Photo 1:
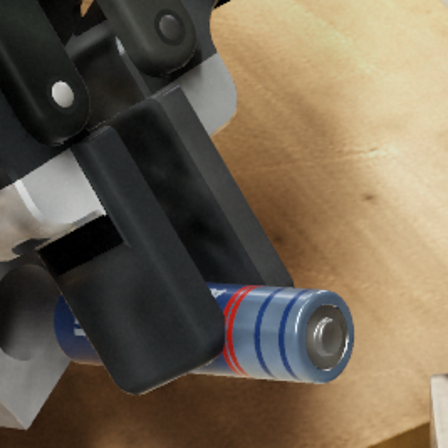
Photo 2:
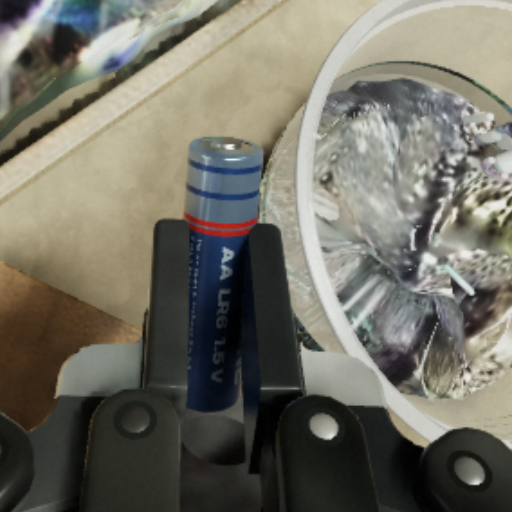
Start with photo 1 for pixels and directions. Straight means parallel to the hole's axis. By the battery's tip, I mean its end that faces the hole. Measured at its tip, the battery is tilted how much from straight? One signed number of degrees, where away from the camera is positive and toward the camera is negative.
-3°
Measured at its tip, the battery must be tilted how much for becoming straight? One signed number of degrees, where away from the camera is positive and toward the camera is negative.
+3°
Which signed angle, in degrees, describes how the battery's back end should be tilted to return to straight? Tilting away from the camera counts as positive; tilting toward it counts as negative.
-3°
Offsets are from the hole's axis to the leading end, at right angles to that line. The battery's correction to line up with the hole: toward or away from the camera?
Toward
